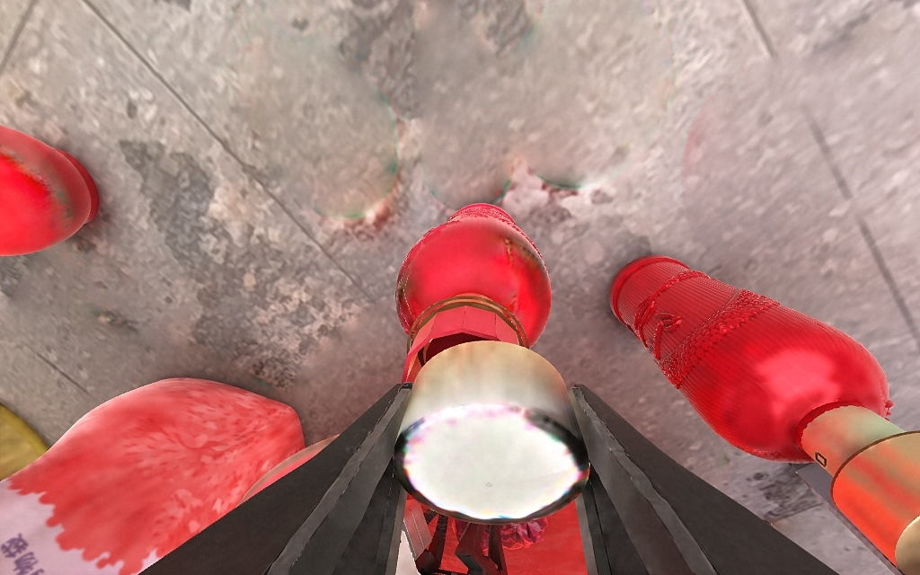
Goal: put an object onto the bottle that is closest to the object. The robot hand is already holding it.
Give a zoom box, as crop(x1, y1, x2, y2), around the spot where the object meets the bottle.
crop(280, 240, 610, 570)
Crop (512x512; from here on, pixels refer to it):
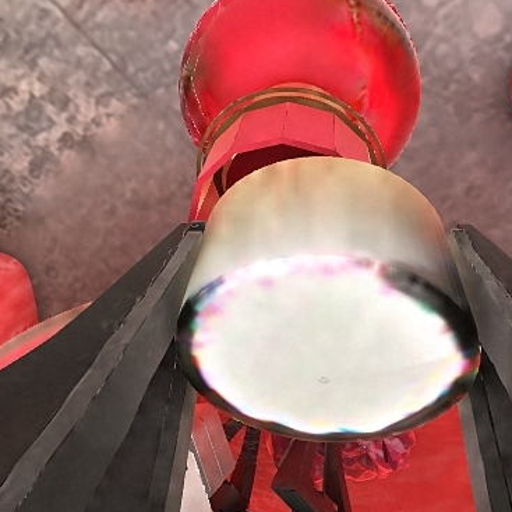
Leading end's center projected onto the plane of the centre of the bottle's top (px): (323, 229)
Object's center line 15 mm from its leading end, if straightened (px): (322, 309)
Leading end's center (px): (323, 249)
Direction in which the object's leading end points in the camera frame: [0.08, -0.47, 0.88]
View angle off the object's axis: 47.5 degrees
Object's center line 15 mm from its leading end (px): (323, 320)
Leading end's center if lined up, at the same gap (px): (282, 247)
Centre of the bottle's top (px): (284, 226)
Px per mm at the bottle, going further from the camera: 4.1
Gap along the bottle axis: 0.006 m
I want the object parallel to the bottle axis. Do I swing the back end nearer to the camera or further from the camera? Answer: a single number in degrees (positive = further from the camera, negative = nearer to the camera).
-9.4
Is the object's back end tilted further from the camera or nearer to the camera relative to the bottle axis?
Further
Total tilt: 9.4 degrees
